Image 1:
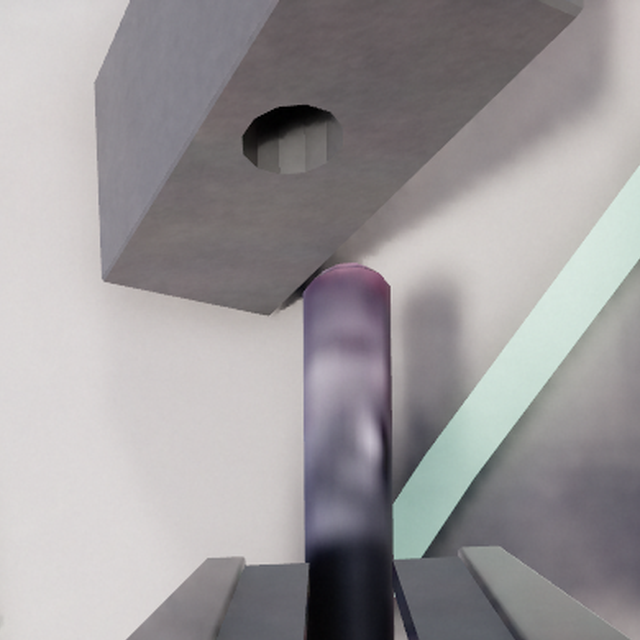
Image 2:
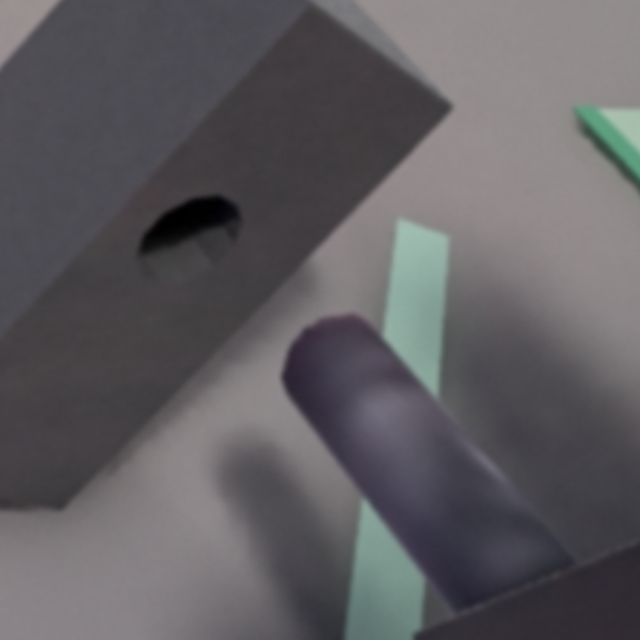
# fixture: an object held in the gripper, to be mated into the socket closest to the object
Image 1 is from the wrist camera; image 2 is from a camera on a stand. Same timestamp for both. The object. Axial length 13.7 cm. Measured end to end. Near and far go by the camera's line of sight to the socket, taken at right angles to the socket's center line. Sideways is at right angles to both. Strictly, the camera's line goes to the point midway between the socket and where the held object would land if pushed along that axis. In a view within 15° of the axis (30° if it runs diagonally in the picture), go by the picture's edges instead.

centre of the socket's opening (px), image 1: x=292, y=141
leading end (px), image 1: x=346, y=282
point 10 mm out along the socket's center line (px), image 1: x=294, y=225
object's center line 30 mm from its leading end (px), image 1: x=347, y=519
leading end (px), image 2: x=319, y=345
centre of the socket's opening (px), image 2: x=189, y=240
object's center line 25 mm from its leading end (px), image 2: x=466, y=531
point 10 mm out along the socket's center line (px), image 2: x=230, y=305
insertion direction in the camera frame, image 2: [-0.42, -0.55, 0.72]
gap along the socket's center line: 17.6 mm
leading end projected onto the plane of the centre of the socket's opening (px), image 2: x=241, y=229
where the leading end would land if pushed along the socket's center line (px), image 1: x=344, y=133
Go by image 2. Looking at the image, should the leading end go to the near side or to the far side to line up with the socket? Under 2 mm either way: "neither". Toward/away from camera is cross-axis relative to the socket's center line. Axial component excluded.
near side
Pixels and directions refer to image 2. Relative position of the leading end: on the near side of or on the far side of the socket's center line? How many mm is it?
far side, 3.6 mm
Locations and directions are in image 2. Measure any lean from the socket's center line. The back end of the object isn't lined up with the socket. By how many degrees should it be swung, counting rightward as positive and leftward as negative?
-3°
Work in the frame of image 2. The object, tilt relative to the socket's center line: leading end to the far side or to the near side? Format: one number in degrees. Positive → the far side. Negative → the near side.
6
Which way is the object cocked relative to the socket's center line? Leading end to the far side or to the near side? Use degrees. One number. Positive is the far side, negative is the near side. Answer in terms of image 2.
6
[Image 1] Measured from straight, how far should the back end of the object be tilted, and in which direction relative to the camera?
7°, away from the camera
